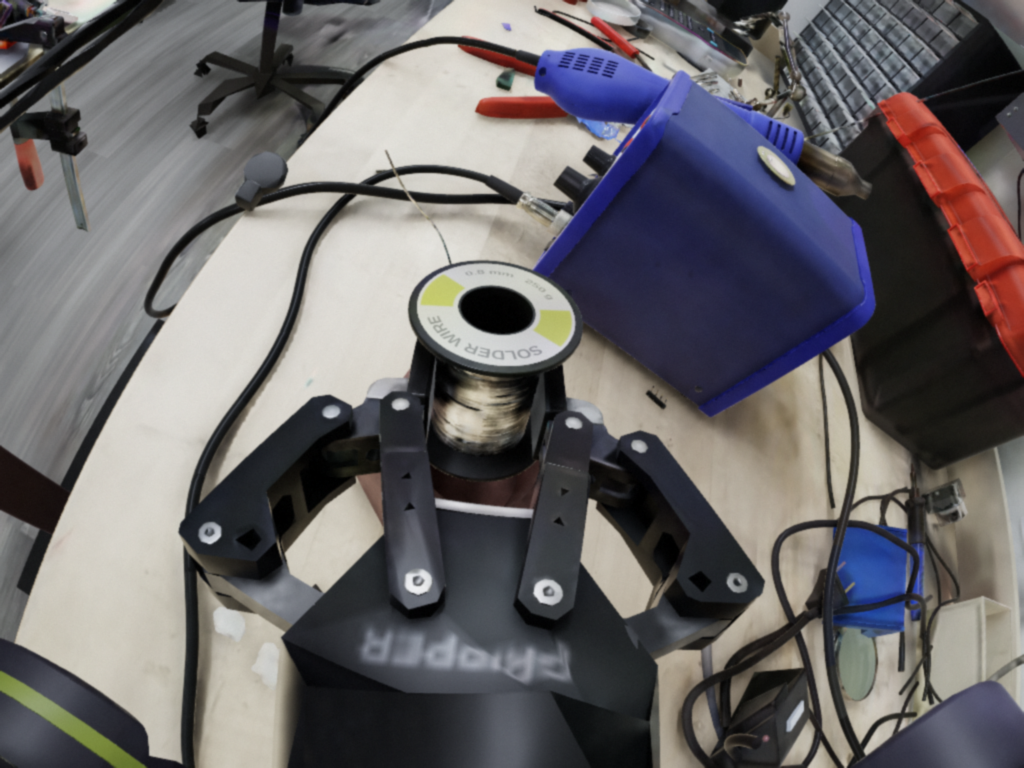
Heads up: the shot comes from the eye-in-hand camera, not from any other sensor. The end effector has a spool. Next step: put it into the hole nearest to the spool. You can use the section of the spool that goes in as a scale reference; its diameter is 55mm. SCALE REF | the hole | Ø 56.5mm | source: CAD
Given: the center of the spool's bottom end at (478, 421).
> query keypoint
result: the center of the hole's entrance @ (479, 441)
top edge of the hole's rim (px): (481, 378)
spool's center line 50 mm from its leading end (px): (495, 319)
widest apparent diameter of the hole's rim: 140 px
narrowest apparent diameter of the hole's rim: 123 px
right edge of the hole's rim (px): (543, 451)
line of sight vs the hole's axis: 28°
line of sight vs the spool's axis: 40°
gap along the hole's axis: 11 mm
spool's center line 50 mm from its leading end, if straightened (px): (535, 361)
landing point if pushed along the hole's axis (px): (468, 431)
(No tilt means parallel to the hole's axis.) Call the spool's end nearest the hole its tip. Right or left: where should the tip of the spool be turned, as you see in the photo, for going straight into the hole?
left
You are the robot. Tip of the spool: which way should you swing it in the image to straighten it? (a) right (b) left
b
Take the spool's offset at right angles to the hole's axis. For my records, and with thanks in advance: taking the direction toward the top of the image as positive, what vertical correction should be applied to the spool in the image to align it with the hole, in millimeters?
-4 mm
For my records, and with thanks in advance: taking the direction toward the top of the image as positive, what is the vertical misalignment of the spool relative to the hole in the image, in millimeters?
+4 mm
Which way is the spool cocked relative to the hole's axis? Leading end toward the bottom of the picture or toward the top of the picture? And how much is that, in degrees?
down, 17°
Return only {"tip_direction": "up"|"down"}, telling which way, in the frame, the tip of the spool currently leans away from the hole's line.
{"tip_direction": "down"}
